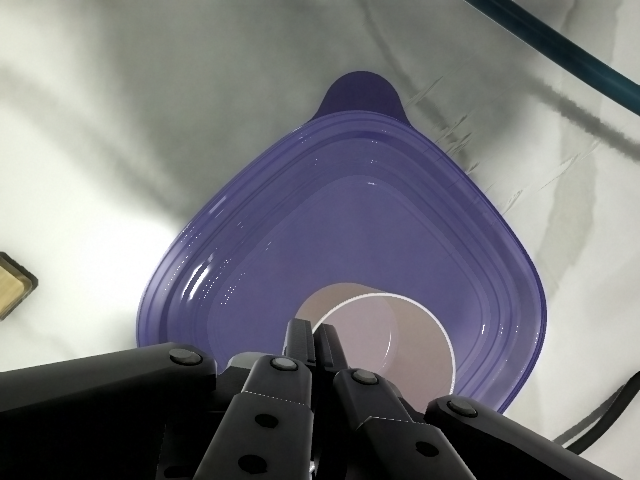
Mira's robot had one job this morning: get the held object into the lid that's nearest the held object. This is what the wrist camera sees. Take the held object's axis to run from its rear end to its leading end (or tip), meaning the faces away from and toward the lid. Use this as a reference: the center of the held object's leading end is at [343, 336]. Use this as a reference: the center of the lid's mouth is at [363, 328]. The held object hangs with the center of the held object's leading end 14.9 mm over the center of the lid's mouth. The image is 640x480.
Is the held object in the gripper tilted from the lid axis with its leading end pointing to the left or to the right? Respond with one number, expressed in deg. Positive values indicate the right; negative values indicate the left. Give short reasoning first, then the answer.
Leading end at [343, 336]
30 mm back along its center line: [363, 357]
If it were straight, that would be at [365, 361]
The difference has a component of 2.7 px to the left
At about 2.89 px/mm, that's 2.7 / 2.89 = 0.9 mm
Its rear end leans asin(0.9 / 30) = 2° that way, so its leading end points to the right
Answer: 2

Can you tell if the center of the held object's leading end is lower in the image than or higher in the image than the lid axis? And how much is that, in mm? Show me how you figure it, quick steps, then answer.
Leading end at [343, 336], lid at [363, 328]
Gap along the axis ≈ 14.9 mm
Pushed straight in, it lands at [335, 327]
Its miss has a component of 3.0 px toward the top of the picture
Scale that way ≈ 2.24 px/mm
Offset = 3.0 / 2.24 = 1.3 mm
Answer: 1.3 mm higher

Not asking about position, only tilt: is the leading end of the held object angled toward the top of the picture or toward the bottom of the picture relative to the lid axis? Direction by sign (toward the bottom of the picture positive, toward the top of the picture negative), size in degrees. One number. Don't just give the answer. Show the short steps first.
Leading end at [343, 336]
30 mm back along its center line: [363, 357]
If it were straight, that would be at [365, 361]
The difference has a component of 3.8 px toward the top of the picture
At about 2.95 px/mm, that's 3.8 / 2.95 = 1.3 mm
Its rear end leans asin(1.3 / 30) = 2° that way, so its leading end points toward the bottom of the picture
Answer: 2

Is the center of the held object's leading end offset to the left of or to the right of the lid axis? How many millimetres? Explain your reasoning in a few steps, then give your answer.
Leading end at [343, 336], lid at [363, 328]
Gap along the axis ≈ 14.9 mm
Pushed straight in, it lands at [335, 327]
Its miss has a component of 28.2 px to the left
Scale that way ≈ 2.2 px/mm
Offset = 28.2 / 2.2 = 12.8 mm
Answer: 12.8 mm left

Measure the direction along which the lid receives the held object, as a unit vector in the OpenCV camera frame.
[-0.19, -0.05, 0.98]

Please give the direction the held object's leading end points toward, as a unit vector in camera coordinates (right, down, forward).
[-0.16, -0.01, 0.99]

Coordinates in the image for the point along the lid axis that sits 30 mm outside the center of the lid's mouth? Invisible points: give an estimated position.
[386, 349]

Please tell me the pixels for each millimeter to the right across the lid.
2.2
